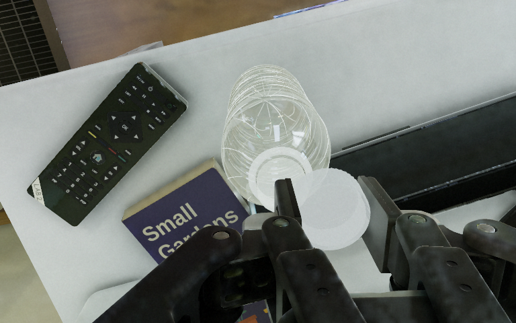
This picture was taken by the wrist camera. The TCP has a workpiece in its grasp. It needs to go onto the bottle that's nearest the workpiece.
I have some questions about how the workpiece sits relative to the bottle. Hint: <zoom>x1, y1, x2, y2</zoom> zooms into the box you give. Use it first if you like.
<zoom>220, 80, 440, 300</zoom>
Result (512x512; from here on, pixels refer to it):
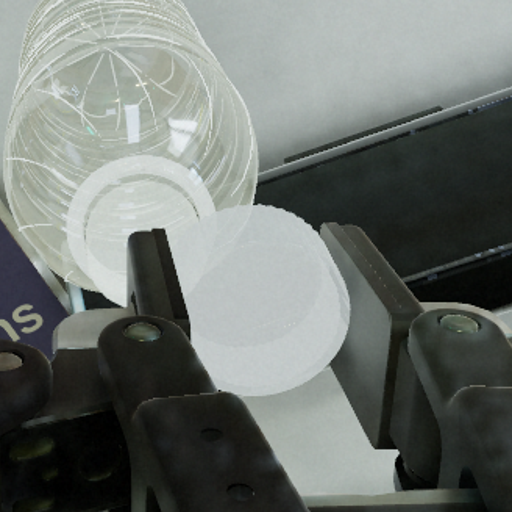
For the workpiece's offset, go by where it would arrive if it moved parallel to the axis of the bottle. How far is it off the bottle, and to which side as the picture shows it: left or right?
16.3 mm to the right
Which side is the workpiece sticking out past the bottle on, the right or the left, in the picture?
right
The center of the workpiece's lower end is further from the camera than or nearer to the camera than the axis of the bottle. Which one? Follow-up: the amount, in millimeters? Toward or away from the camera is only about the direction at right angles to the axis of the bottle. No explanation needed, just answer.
Nearer, 3.3 mm
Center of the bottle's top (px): [147, 257]
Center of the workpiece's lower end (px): [246, 282]
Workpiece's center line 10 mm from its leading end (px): [257, 311]
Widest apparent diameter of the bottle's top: 121 px
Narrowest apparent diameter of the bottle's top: 109 px
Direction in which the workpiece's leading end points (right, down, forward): [-0.02, -0.38, 0.92]
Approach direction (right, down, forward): [-0.02, -0.36, 0.93]
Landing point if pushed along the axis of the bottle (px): [222, 220]
